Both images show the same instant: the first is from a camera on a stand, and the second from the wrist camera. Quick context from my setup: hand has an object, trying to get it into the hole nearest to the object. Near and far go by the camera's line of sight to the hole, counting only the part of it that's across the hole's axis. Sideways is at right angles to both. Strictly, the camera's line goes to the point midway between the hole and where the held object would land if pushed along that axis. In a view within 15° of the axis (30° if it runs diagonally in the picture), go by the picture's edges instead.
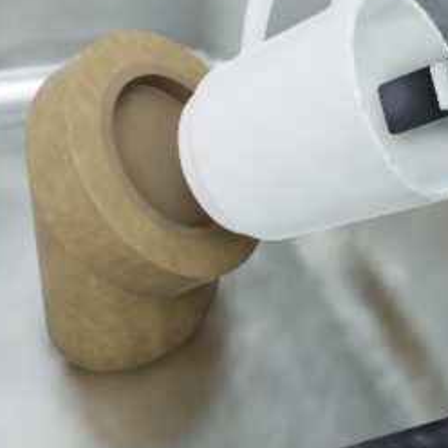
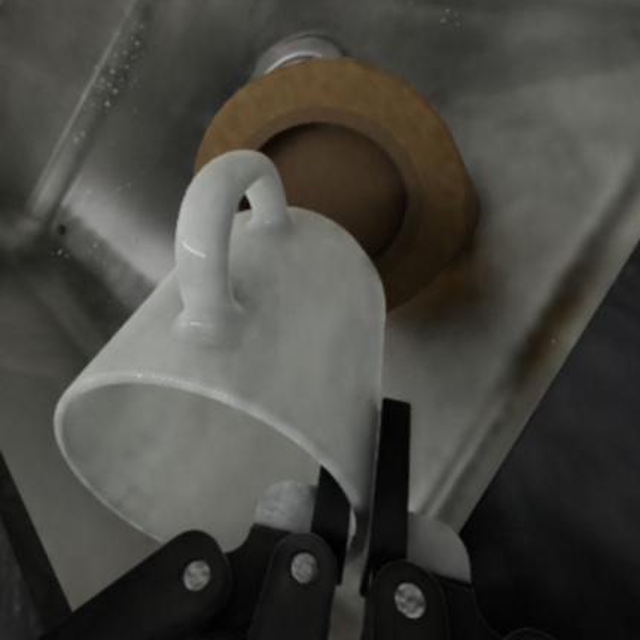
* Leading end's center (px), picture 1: (233, 159)
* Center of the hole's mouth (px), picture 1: (178, 149)
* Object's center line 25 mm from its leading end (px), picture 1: (277, 142)
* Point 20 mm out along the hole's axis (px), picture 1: (208, 132)
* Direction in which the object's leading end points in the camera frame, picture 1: [-0.72, 0.24, 0.65]
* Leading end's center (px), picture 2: (291, 277)
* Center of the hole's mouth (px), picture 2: (319, 209)
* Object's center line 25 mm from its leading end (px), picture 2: (274, 317)
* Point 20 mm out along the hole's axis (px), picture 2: (311, 226)
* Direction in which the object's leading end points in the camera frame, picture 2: [0.27, -0.54, 0.80]
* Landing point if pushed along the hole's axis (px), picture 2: (306, 243)
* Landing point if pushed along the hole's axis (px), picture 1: (182, 186)
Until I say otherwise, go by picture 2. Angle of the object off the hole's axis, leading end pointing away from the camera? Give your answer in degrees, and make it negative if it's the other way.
-6
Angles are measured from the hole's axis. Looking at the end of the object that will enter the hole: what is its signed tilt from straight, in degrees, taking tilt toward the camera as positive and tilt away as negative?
6°
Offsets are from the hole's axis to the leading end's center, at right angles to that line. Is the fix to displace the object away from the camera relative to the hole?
No
